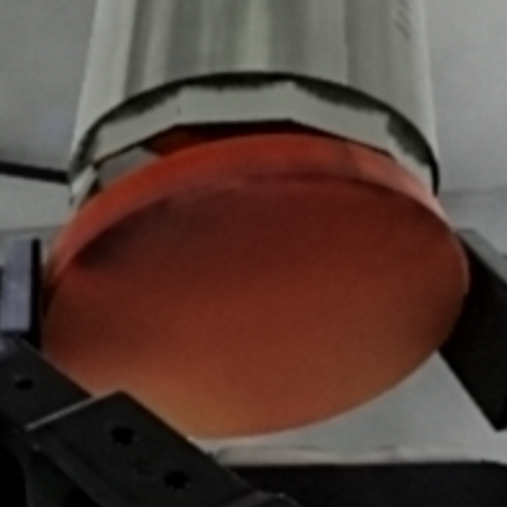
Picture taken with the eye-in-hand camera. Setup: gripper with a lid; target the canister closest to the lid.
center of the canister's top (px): (242, 232)
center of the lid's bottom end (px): (238, 291)
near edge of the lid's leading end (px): (236, 136)
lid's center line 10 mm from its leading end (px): (248, 333)
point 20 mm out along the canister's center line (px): (238, 322)
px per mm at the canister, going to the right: 5.1
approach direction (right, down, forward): [0.14, -0.87, 0.48]
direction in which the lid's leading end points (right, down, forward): [-0.03, -0.75, 0.66]
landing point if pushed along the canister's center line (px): (241, 231)
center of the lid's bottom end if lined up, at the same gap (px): (240, 292)

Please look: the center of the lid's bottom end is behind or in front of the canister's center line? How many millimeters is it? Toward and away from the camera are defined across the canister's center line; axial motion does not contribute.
0.5 mm in front

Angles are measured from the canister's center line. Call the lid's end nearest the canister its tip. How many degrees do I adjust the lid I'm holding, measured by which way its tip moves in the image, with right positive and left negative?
12°

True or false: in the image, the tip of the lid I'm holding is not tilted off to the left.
False

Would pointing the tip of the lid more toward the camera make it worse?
No

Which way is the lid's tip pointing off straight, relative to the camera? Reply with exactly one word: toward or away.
away
